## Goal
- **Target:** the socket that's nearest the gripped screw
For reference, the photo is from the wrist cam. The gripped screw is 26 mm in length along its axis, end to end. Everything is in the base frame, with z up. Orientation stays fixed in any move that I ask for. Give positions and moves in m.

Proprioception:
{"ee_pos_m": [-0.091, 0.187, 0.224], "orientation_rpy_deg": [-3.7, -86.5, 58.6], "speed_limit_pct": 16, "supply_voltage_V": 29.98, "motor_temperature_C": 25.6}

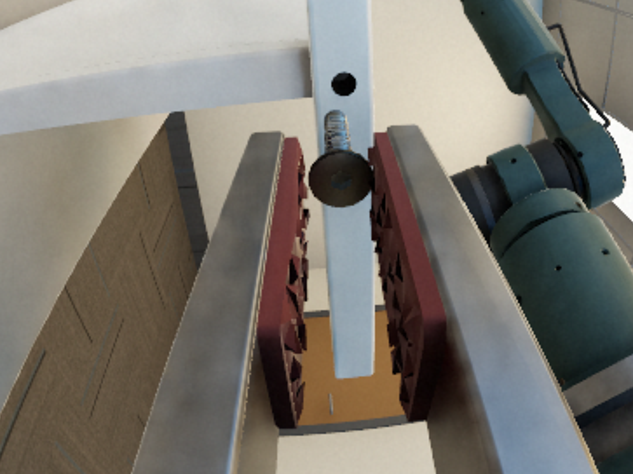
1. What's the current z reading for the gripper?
0.224
